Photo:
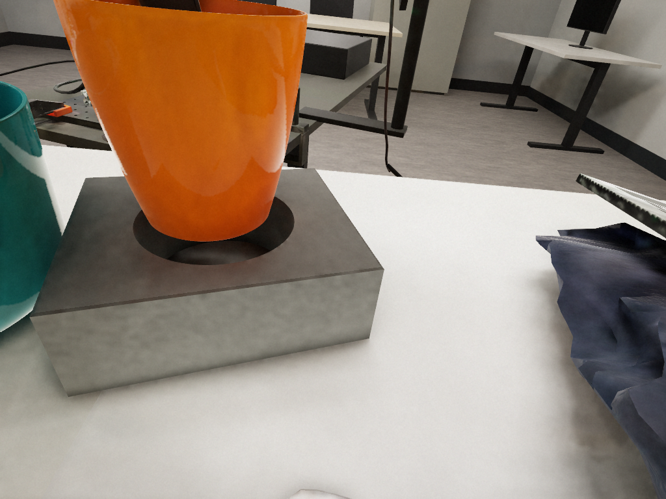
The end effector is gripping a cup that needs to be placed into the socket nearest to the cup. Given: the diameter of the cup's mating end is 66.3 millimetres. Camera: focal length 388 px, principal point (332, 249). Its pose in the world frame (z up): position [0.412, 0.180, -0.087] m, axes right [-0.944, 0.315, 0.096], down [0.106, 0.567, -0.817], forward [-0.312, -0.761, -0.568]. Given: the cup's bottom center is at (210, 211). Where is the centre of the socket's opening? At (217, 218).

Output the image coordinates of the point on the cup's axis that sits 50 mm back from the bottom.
(199, 92)
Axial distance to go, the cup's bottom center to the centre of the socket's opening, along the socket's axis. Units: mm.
1 mm
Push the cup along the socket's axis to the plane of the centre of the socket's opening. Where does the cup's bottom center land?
(211, 213)
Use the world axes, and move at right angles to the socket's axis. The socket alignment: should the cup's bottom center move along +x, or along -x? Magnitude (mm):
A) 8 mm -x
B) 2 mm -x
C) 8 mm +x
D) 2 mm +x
B
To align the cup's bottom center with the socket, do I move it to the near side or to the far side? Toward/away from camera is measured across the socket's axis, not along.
near side
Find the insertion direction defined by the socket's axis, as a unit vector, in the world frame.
[0.00, 0.00, -1.00]
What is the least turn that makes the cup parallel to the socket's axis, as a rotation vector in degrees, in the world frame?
[0, 0, 0]
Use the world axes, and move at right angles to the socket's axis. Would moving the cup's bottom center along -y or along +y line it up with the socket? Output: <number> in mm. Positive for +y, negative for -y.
5
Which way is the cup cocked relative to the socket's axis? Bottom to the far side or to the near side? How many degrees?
0 degrees
